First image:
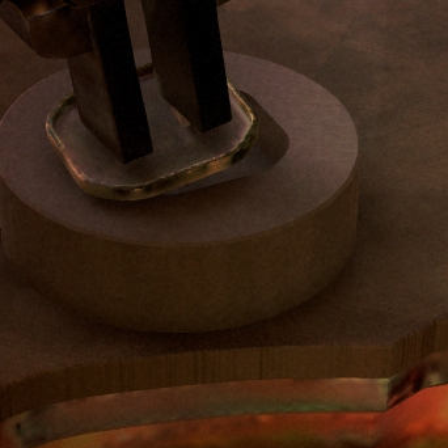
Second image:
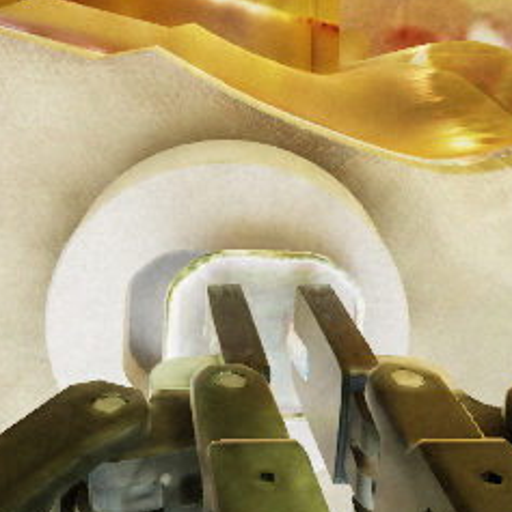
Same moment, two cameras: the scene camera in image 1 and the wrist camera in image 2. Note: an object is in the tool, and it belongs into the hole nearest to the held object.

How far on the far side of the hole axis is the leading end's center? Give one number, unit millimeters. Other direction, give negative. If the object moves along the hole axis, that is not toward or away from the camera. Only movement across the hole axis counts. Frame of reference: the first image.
-6.4

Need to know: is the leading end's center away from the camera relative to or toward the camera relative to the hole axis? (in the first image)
toward

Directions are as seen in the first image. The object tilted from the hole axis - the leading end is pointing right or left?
right

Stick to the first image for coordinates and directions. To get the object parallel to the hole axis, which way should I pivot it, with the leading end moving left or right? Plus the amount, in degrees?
left, 5°

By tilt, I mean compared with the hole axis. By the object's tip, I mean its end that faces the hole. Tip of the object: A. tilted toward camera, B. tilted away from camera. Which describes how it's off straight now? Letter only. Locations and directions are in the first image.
B

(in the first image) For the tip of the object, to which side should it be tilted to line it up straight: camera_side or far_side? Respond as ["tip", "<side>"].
["tip", "camera_side"]
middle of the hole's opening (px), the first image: [180, 136]
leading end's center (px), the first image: [153, 133]
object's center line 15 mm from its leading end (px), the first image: [146, 77]
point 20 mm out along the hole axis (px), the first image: [179, 55]
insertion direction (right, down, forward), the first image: [-0.08, 0.81, 0.59]
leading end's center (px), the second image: [260, 334]
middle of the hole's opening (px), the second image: [222, 337]
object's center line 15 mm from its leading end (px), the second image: [273, 359]
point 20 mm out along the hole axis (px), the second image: [220, 378]
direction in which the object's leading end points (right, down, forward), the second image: [-0.01, -0.22, 0.98]
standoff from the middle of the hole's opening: 5.0 mm
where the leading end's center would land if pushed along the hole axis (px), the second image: [259, 325]
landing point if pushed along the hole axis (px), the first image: [154, 153]

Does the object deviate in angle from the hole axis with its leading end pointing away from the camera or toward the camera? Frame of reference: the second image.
away

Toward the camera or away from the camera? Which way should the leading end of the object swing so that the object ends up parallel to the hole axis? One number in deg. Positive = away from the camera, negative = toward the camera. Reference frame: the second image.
-5
